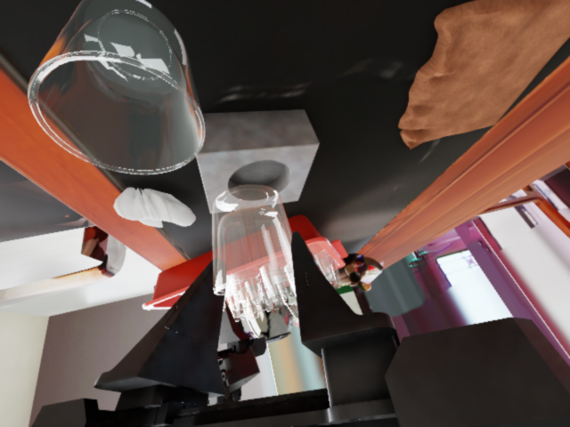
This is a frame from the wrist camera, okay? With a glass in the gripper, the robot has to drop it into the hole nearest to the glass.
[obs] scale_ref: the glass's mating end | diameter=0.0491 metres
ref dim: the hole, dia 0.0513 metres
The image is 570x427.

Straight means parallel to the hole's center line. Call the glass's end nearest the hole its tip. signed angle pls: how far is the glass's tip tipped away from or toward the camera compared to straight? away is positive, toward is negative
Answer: -5°

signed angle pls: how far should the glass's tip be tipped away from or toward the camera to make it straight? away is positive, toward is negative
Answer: +5°

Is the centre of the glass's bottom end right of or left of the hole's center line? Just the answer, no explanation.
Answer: left

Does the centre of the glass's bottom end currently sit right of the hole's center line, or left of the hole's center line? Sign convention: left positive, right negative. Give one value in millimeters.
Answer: 13

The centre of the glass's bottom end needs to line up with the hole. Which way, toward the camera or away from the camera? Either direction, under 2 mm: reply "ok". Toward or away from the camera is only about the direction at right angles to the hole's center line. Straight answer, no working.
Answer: away

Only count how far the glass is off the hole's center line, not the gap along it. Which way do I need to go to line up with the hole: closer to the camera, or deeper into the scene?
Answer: Deeper into the scene.
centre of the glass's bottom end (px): [245, 199]
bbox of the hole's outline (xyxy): [228, 160, 291, 200]
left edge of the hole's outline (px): [227, 189]
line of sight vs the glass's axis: 63°
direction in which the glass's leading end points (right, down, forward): [-0.23, -0.90, 0.37]
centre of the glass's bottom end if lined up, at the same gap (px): [265, 204]
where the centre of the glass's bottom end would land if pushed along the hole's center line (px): [240, 176]
